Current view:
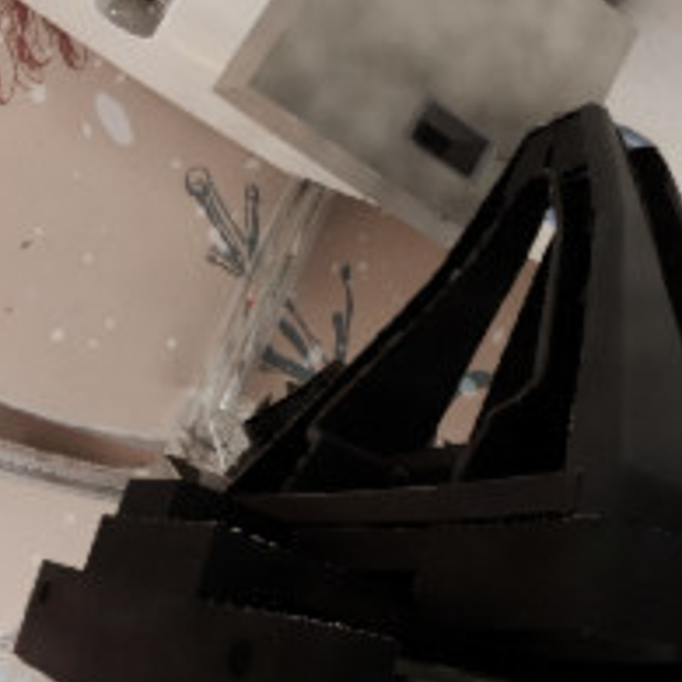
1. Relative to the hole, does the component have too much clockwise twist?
No.

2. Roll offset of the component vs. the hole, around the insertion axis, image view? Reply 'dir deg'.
ccw 6

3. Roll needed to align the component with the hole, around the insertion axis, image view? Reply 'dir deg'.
cw 6

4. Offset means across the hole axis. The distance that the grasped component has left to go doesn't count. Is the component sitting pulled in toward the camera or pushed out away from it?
Pushed out away from the camera, 8 mm.

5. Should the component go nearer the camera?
Yes

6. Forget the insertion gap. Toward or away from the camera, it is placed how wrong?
Too far away from the camera

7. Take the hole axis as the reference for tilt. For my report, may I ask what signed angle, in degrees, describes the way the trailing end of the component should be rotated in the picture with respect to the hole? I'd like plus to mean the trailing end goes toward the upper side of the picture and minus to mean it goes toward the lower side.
-6°

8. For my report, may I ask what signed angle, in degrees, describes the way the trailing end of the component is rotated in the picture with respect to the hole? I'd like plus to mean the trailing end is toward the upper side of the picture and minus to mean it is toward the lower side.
+6°

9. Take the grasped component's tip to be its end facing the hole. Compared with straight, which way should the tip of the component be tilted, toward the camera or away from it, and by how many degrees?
Away from the camera, 8°

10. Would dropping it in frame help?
No
